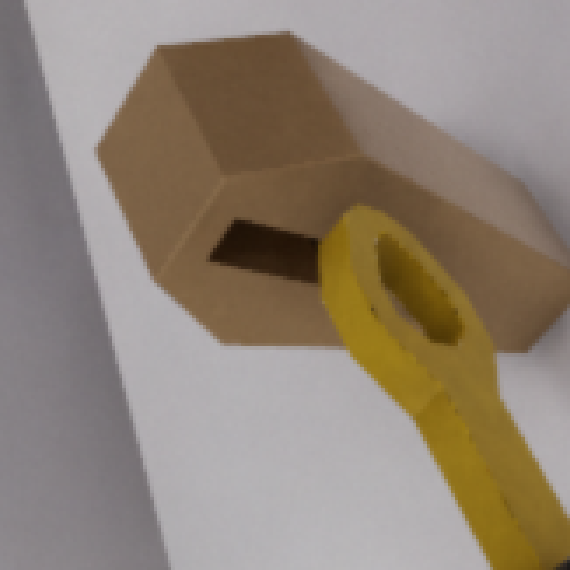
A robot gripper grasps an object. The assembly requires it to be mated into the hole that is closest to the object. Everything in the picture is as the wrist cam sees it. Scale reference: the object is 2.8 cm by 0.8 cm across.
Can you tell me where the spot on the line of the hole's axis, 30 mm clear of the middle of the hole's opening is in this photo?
(353, 375)

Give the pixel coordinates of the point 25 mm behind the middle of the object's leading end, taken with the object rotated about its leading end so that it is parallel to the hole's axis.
(416, 326)

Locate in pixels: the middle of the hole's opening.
(290, 256)

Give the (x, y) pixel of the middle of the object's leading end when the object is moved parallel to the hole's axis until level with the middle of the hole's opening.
(334, 185)

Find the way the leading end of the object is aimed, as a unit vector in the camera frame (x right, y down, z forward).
[-0.46, -0.80, 0.39]

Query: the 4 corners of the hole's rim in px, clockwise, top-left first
(235, 218), (367, 251), (337, 289), (205, 260)

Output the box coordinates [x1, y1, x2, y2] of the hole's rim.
[205, 218, 367, 289]

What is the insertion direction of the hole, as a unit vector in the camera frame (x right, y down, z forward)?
[-0.47, -0.76, 0.44]

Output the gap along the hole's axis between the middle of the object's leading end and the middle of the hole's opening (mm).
9.8

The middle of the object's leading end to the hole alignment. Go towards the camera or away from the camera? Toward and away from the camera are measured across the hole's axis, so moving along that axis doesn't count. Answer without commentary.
Away

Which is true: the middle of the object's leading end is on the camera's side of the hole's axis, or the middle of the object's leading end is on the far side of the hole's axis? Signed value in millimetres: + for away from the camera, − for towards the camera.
-11.3

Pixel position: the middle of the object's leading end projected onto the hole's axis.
(310, 293)

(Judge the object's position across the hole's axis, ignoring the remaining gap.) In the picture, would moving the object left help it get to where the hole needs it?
Yes

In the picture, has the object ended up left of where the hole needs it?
No

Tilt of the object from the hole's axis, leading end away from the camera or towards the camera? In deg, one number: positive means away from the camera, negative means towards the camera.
-3

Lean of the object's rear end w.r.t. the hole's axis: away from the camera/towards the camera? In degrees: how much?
3° away

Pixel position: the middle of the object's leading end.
(356, 222)
